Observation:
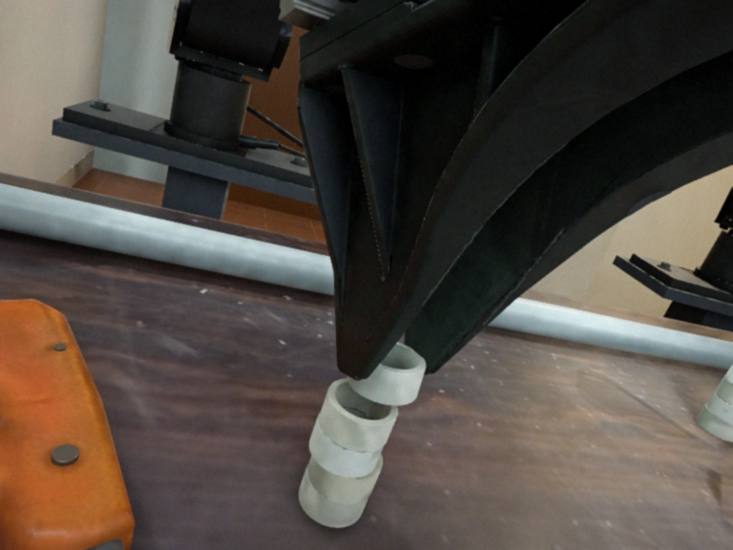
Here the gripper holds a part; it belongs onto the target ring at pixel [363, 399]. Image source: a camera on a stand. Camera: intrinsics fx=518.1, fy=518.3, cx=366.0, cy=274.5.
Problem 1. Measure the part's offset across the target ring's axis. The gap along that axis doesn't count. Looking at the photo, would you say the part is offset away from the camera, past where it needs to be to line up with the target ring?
Yes
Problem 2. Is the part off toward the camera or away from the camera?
away from the camera
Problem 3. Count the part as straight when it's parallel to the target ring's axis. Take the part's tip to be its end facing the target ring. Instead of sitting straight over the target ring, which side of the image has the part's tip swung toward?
Right
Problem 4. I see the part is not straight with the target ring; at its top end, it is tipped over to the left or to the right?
It is tipped to the left.
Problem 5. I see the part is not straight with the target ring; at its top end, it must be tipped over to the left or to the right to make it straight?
It must be tipped to the right.
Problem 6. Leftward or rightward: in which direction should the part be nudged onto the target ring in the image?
Leftward
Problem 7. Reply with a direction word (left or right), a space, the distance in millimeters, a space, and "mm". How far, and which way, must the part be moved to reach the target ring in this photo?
left 3.5 mm
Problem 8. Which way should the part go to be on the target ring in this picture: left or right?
left
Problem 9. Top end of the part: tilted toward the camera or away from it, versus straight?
Away
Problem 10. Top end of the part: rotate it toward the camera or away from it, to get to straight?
Toward
